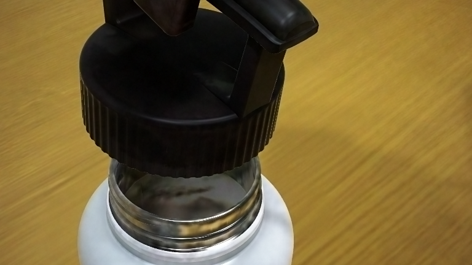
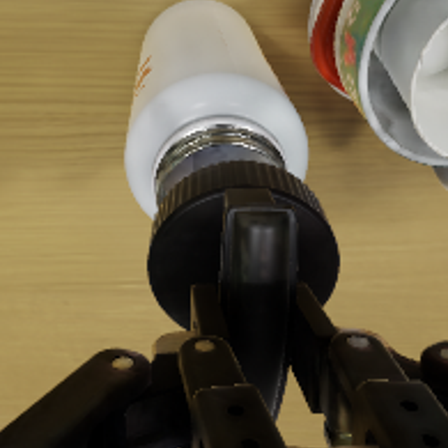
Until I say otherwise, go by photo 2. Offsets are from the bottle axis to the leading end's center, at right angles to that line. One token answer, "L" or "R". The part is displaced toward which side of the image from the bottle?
R
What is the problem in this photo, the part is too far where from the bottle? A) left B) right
B
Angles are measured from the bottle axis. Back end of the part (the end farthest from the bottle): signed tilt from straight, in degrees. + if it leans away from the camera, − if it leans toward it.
-2.6°
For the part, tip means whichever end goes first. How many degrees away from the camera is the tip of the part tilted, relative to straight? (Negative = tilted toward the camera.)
2.6°
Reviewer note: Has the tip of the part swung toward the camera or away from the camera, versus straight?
The tip has swung 2.6° away from the camera.
